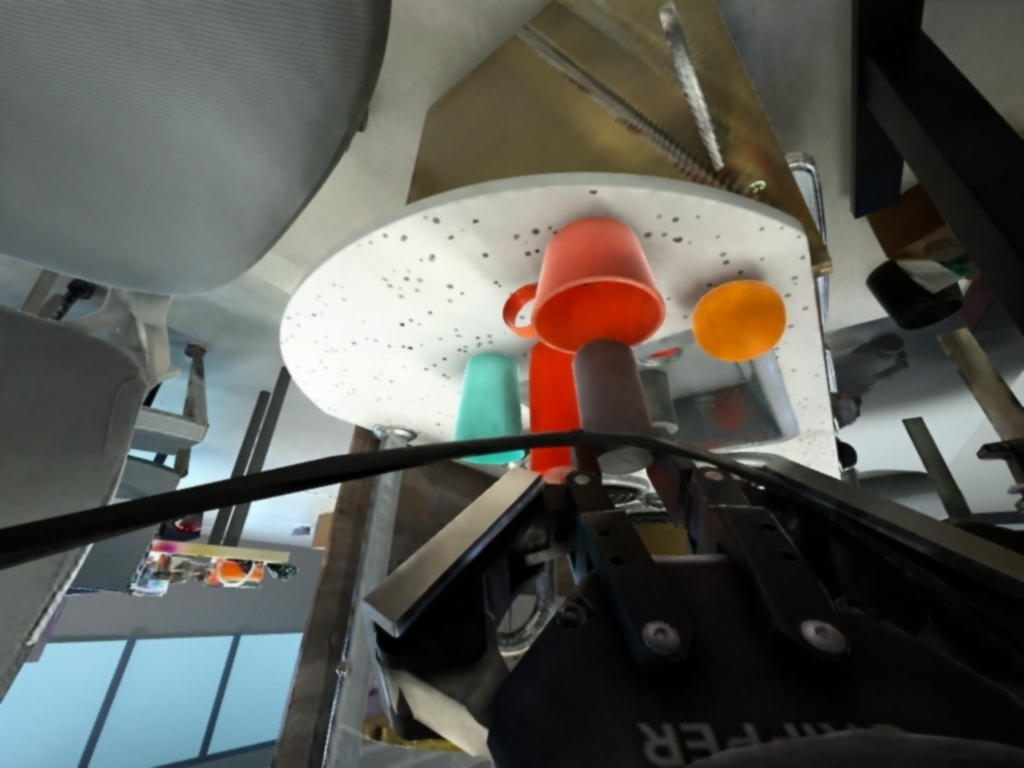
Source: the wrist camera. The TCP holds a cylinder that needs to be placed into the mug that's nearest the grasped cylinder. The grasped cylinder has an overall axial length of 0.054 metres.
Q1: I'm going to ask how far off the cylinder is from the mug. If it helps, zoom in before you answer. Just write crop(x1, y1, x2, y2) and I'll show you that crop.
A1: crop(390, 200, 720, 530)
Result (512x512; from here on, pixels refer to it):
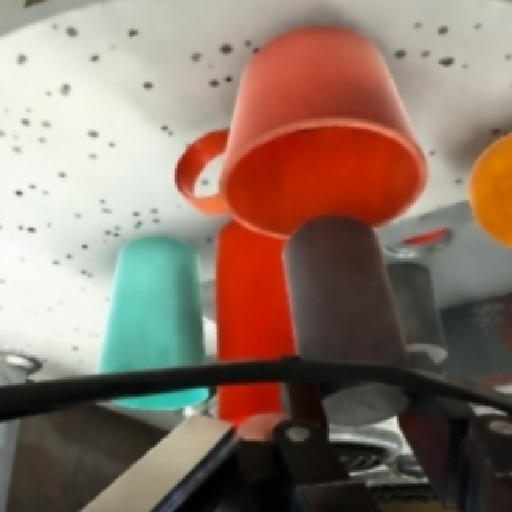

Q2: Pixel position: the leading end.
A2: (328, 240)

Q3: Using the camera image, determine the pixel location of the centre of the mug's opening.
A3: (320, 189)

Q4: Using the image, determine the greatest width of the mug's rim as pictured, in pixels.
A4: 194 px

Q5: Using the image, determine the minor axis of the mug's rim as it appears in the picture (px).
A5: 111 px

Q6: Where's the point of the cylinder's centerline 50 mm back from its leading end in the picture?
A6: (358, 391)

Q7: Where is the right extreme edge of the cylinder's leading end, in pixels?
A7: (370, 233)

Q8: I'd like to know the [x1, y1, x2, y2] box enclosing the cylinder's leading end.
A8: [286, 210, 370, 266]

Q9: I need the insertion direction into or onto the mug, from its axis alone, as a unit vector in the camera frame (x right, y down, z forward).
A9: [0.03, -0.89, 0.46]

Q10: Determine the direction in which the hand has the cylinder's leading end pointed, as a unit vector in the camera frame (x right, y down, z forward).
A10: [-0.02, -0.79, 0.61]

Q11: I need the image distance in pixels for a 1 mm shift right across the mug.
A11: 3.6

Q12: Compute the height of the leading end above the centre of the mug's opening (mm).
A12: 9.6 mm

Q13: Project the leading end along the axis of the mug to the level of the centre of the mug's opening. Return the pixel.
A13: (325, 212)

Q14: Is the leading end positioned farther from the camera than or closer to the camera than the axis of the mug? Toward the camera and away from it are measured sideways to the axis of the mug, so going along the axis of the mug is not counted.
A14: Farther

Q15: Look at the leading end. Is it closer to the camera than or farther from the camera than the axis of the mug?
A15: Farther

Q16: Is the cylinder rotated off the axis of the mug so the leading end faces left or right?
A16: Left

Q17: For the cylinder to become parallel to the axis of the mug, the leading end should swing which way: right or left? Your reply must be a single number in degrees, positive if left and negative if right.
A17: -5

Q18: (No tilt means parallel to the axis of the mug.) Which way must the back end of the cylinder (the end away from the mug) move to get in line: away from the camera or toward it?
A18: Away from the camera

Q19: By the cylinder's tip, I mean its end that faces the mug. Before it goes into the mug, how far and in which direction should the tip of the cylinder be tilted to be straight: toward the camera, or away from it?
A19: 9° toward the camera
